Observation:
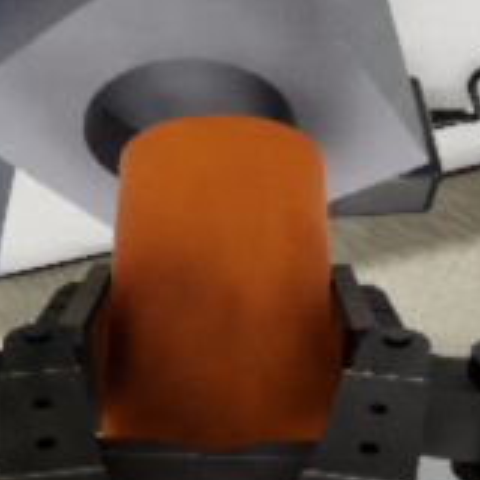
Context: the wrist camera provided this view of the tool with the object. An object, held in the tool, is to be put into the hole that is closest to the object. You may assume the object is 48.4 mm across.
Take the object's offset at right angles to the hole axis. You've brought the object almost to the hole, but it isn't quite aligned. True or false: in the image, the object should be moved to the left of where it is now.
True
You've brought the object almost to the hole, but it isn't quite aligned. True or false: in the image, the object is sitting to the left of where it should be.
False
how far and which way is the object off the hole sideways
8.0 mm right
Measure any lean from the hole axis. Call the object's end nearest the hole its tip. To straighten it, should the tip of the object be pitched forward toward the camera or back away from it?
The tip should be pitched back away from the camera.
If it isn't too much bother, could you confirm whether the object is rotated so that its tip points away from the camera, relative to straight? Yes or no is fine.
No
